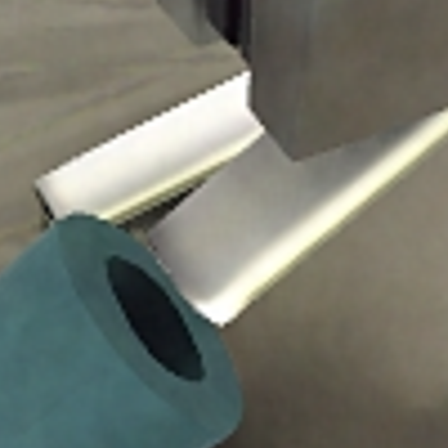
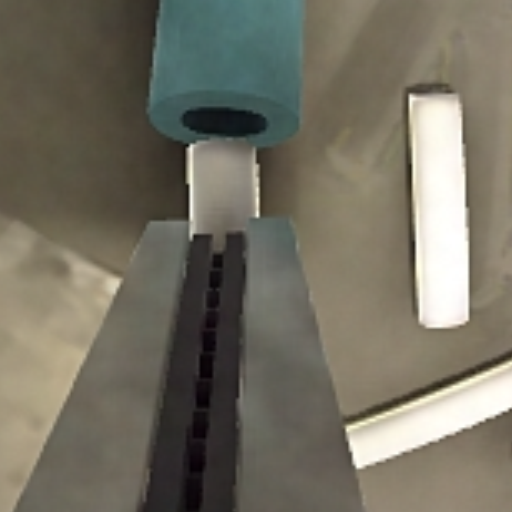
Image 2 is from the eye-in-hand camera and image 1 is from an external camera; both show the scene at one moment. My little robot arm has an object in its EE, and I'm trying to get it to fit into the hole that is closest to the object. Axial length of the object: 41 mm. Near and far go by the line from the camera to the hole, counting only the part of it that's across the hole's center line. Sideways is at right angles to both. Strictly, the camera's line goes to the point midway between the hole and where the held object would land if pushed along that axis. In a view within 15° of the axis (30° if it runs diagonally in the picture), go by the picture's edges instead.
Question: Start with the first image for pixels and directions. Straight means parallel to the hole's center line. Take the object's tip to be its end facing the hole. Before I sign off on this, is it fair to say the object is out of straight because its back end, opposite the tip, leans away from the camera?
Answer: Yes

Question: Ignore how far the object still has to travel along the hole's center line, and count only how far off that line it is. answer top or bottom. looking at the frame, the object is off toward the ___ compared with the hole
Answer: top

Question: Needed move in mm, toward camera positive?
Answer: -1.3 mm
